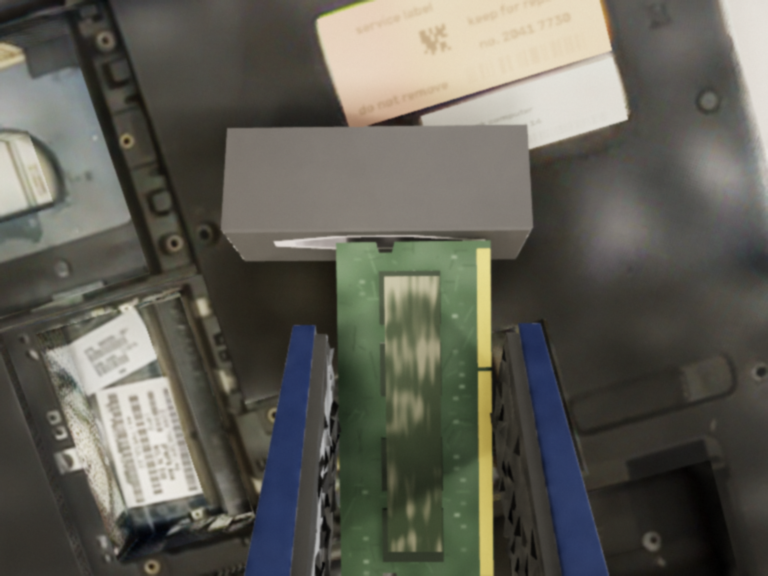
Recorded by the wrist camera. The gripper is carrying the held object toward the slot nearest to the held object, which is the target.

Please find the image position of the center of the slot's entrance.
[379, 242]
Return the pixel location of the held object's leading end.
[413, 241]
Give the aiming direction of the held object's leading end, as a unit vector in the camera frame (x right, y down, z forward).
[-0.01, -1.00, -0.03]
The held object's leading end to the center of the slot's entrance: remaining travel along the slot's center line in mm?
1.1 mm
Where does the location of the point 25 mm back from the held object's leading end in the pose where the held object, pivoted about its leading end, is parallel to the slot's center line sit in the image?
[414, 374]
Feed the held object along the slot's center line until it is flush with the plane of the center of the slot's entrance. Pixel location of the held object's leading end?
[412, 236]
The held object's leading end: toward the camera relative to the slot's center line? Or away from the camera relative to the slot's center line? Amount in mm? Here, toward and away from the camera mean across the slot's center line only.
3.5 mm toward
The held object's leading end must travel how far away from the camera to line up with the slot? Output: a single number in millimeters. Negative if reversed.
+3.5
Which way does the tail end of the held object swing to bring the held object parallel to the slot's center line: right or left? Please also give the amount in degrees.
0°
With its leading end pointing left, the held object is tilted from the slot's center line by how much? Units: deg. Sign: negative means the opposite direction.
0
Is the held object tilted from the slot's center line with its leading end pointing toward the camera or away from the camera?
toward
